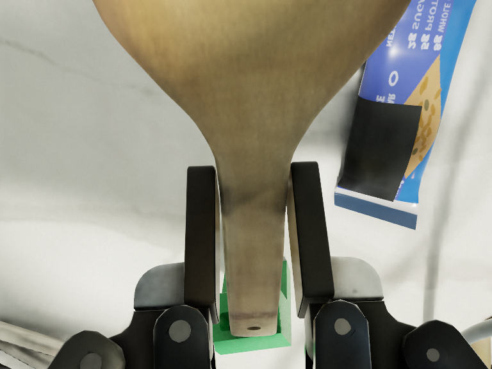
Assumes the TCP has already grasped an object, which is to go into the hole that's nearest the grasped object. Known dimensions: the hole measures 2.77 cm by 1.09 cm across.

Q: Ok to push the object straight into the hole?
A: No. Swing the object's rear end 15.1 deg left, pivoting on its leading end. Shift the object 7.2 mm left and 6.8 mm toward the top of the picture. Then slide it straight in.
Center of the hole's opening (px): (242, 319)
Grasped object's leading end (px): (254, 329)
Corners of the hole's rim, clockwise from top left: (219, 313), (265, 306), (266, 325), (219, 331)
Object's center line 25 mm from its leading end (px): (254, 317)
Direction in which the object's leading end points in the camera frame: [0.02, 0.51, 0.86]
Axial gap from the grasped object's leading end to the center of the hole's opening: 1.1 mm
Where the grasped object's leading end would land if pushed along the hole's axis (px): (254, 329)
